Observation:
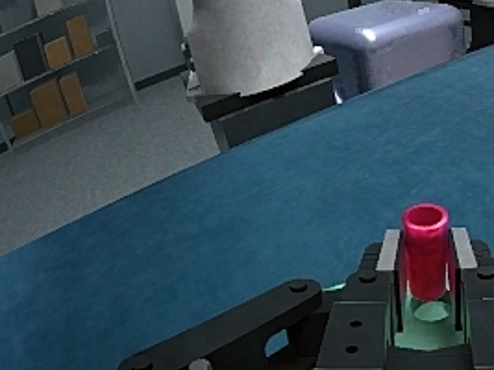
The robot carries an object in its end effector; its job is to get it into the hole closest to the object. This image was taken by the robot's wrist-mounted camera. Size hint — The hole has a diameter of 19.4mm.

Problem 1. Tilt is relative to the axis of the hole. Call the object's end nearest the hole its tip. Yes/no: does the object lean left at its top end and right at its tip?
no
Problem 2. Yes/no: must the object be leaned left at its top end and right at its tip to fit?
yes
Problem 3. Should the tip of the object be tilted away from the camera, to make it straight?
Yes
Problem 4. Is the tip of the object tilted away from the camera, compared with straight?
No
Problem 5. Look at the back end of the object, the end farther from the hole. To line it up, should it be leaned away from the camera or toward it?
Toward it
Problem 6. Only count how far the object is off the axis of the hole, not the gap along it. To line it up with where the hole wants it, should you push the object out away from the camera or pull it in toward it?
Push out
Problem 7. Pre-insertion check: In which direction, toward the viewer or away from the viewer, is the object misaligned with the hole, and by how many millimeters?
Toward the viewer, 4.1 mm
